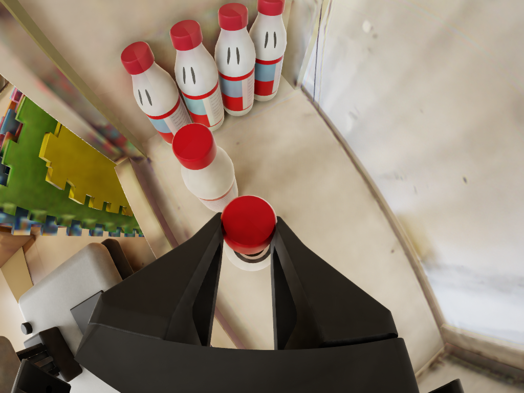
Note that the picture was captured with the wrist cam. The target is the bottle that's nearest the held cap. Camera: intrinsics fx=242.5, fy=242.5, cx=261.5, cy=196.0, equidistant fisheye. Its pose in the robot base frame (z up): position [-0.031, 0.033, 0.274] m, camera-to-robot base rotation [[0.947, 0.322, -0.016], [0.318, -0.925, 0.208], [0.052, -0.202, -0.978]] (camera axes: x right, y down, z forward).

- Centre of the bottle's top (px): x=252, y=242
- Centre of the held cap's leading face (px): x=248, y=228
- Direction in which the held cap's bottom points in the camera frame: [-0.08, 0.40, 0.91]
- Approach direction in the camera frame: [-0.05, 0.20, 0.98]
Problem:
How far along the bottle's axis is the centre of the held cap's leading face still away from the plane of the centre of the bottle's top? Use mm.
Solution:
Can't tell exactly from nearly end-on: probably 0 to 13 mm. A look from the side would settle it.
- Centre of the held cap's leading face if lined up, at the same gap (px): x=252, y=242
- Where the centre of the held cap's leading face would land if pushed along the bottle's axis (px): x=248, y=229
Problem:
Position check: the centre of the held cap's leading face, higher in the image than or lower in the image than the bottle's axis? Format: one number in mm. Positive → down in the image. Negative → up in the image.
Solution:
-6.4
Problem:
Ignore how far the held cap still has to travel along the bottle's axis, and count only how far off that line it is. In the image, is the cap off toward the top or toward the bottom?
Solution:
Top
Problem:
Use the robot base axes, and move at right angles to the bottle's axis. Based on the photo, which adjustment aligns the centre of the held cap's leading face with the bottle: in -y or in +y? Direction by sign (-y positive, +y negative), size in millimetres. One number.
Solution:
5.3
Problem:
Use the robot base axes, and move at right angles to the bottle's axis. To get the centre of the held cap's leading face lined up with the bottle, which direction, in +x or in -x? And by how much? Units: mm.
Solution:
4.2 mm +x
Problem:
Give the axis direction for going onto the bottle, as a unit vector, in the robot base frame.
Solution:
[0.00, 0.00, -1.00]
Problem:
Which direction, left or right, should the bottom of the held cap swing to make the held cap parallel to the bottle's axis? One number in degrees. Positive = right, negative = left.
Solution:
1
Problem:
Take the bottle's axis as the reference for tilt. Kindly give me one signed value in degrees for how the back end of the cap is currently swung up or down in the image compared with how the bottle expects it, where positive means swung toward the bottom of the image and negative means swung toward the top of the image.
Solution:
-12°
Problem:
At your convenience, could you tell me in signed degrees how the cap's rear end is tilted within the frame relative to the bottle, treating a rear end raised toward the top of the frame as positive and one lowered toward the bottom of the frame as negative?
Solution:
+12°
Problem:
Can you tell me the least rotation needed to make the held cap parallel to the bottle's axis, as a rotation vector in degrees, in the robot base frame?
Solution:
[12, 2, 0]
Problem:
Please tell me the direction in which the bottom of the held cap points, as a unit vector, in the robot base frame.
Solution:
[0.04, -0.20, -0.98]
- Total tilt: 12°
